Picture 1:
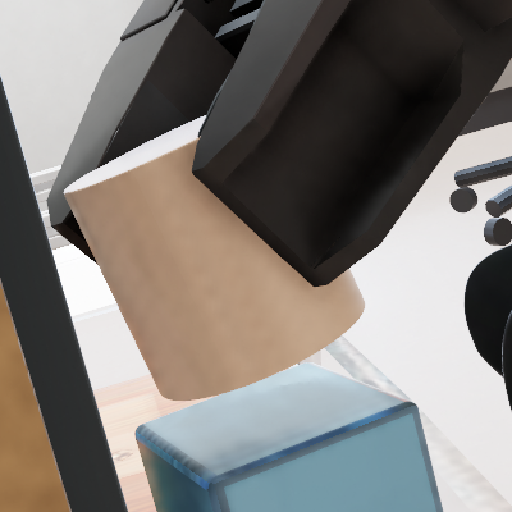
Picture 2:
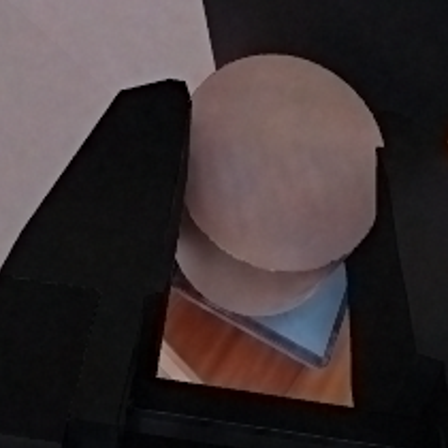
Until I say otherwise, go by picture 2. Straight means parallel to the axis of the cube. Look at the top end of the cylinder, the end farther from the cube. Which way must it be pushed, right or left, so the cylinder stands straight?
Left

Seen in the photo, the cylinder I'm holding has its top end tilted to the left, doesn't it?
No

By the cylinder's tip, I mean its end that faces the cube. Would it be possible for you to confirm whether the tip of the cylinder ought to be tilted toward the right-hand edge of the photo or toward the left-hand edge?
It ought to be tilted toward the right-hand edge.

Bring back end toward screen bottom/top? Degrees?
Toward screen bottom, 6°

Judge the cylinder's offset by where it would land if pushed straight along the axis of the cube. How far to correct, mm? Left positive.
-4 mm

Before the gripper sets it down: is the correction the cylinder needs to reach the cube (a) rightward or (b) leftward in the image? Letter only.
a

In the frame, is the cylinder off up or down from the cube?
up
